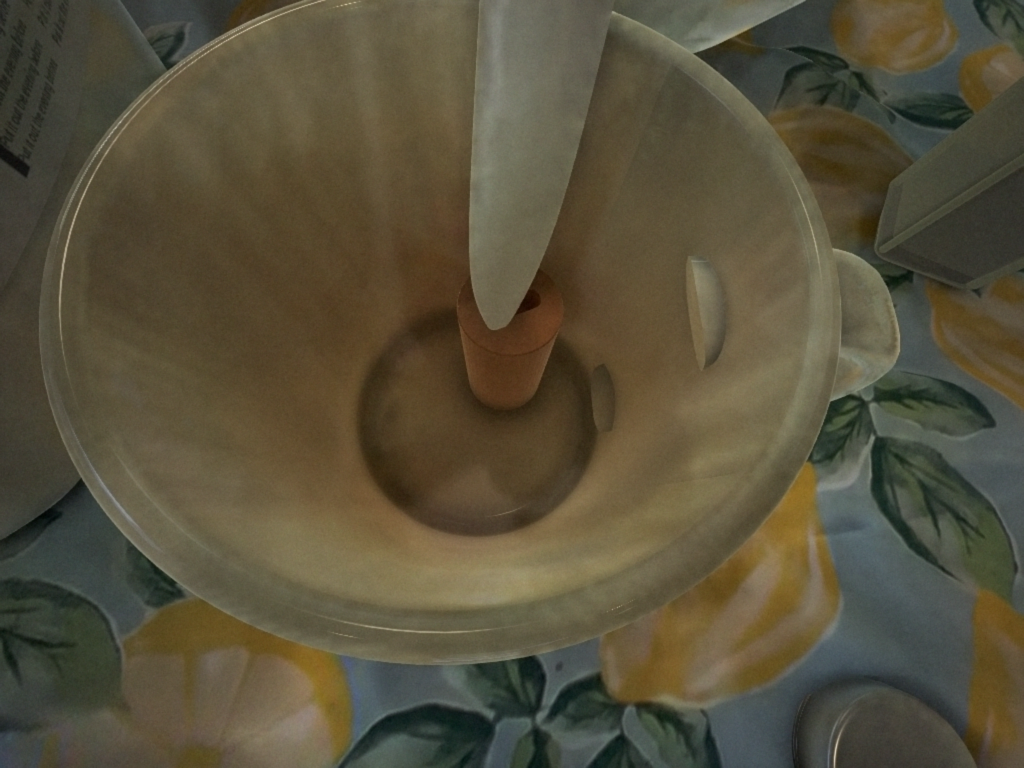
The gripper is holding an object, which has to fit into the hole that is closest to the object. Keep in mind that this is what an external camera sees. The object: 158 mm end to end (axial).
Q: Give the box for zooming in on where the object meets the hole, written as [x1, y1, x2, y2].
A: [350, 90, 760, 500]
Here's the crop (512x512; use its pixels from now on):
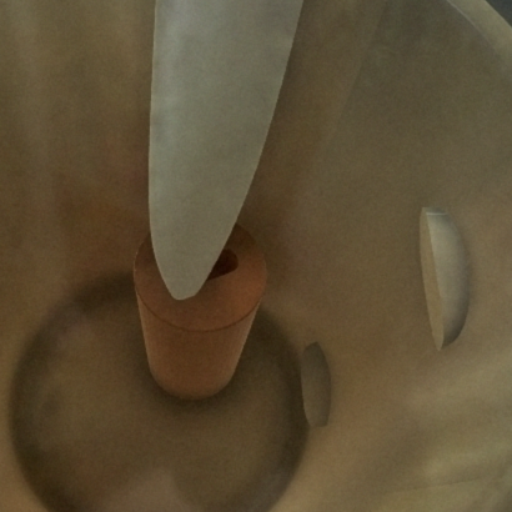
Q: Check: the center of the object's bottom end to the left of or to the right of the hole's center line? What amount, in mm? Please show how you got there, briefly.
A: Lower end at (182, 296), hole at (200, 269)
Gap along the axis ≈ 8.7 mm
Pushed straight in, it lands at (182, 319)
Its miss has a component of 15.2 px left
Scale that way ≈ 5.84 px/mm
Offset = 15.2 / 5.84 = 2.6 mm
Answer: left, 2.6 mm
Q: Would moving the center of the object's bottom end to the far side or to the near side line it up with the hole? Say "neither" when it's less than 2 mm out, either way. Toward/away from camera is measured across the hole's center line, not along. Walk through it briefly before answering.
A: Lower end at (182, 296), hole at (200, 269)
Gap along the axis ≈ 8.7 mm
Pushed straight in, it lands at (182, 319)
Its miss has a component of 51.1 px to the near side
Scale that way ≈ 5.3 px/mm
Offset = 51.1 / 5.3 = 9.6 mm
Answer: far side
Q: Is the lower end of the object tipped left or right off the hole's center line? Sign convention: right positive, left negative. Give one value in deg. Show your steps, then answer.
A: Lower end at (182, 296)
30 mm back along its center line: (209, 125)
If it were straight, that would be at (186, 155)
The difference has a component of 21.3 px right
At about 10.49 px/mm, that's 21.3 / 10.49 = 2.0 mm
Its top leans asin(2.0 / 30) = 4° that way, so its lower end points left
Answer: -4
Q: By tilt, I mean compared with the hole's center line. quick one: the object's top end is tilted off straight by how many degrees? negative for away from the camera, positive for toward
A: -8°
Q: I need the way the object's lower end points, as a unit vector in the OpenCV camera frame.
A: [-0.12, 0.42, 0.90]
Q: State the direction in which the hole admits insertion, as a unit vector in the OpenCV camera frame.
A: [-0.05, 0.30, 0.95]
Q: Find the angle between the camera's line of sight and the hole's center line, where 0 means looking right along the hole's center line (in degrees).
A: 29°
